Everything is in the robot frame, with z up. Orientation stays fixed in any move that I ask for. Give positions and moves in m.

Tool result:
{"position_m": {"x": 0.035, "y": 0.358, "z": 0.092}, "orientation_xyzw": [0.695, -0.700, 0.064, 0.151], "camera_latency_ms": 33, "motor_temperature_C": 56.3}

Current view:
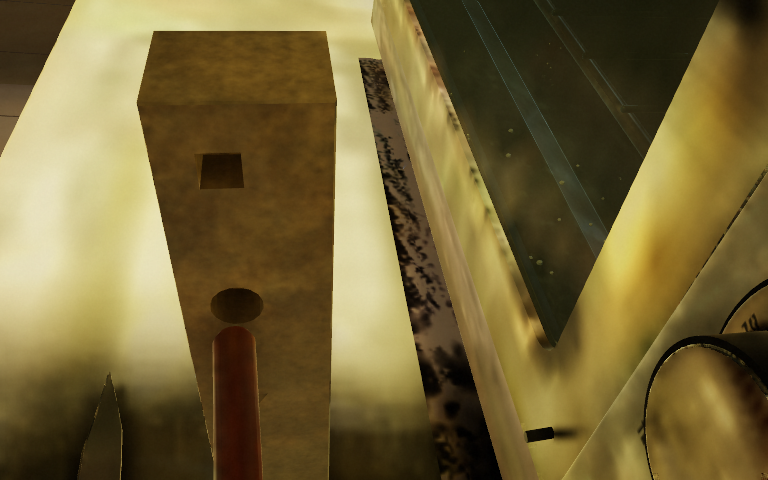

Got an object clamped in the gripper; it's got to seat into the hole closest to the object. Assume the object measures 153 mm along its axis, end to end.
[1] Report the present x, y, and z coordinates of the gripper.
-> {"x": 0.035, "y": 0.358, "z": 0.092}
